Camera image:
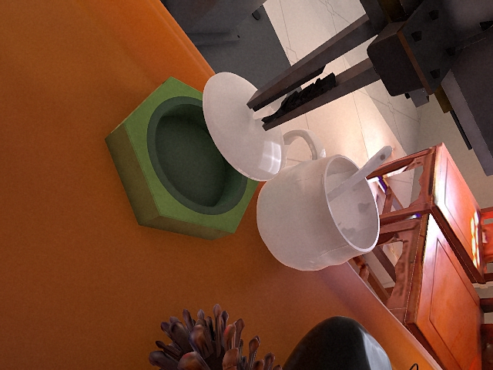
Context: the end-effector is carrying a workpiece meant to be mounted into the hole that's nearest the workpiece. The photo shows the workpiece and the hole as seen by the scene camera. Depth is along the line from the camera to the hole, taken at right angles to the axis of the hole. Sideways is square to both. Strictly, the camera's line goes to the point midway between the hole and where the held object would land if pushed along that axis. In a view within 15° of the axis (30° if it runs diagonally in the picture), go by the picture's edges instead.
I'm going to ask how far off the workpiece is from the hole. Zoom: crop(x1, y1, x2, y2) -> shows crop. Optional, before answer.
crop(120, 0, 350, 230)
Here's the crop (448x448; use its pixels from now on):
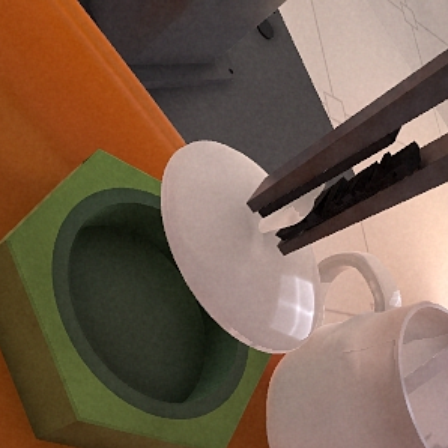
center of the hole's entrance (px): (161,300)
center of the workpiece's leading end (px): (244,248)
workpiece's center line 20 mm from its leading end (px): (290,221)
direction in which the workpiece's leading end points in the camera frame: [-0.74, 0.33, 0.59]
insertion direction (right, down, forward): [-0.69, 0.30, 0.66]
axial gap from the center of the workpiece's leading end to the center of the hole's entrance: 37.5 mm
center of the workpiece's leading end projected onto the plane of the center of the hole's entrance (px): (173,288)
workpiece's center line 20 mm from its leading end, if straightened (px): (288,222)
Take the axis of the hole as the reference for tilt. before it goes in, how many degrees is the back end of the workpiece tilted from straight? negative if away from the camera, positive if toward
-5°
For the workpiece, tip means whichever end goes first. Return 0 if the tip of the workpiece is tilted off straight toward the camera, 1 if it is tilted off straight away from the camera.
0
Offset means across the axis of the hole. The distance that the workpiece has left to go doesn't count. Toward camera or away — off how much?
8.3 mm away from the camera.
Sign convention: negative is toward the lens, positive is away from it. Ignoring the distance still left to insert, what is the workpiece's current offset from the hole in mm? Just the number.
8.3
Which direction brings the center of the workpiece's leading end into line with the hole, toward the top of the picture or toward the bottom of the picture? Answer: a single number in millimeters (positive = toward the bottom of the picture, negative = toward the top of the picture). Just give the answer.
1.4
